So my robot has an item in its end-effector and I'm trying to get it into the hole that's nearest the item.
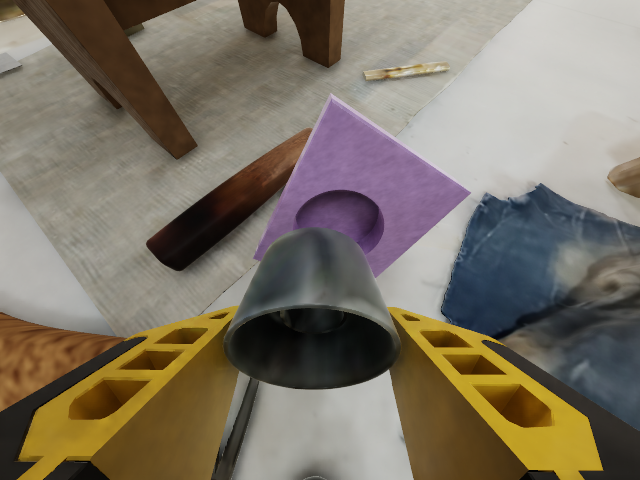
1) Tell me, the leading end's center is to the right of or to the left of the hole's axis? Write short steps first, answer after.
Leading end at (315, 267), hole at (338, 231)
Gap along the axis ≈ 34.3 mm
Pushed straight in, it lands at (316, 227)
Its miss has a component of 21.6 px to the left
Scale that way ≈ 1.57 px/mm
Offset = 21.6 / 1.57 = 13.8 mm
Answer: left

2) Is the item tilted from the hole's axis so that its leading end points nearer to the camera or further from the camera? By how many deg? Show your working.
If it were straight, the item would be seen about 47° from end-on
It's seen about 45° from end-on
Its back end leans 47 - 45 = 2° nearer to the camera, so its leading end points further from the camera
Answer: 2 degrees further

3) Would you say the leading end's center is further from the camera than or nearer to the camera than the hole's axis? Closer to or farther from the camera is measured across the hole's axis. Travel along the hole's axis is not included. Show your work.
Leading end at (315, 267), hole at (338, 231)
Gap along the axis ≈ 34.3 mm
Pushed straight in, it lands at (316, 227)
Its miss has a component of 4.7 px nearer to the camera
Scale that way ≈ 1.26 px/mm
Offset = 4.7 / 1.26 = 3.7 mm
Answer: nearer

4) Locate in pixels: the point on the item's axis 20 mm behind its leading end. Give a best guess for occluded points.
(314, 300)

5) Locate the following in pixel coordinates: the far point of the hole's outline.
(337, 262)

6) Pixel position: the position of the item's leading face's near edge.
(311, 225)

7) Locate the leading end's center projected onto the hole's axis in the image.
(342, 272)

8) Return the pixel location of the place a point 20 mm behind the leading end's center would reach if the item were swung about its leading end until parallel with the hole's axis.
(313, 301)
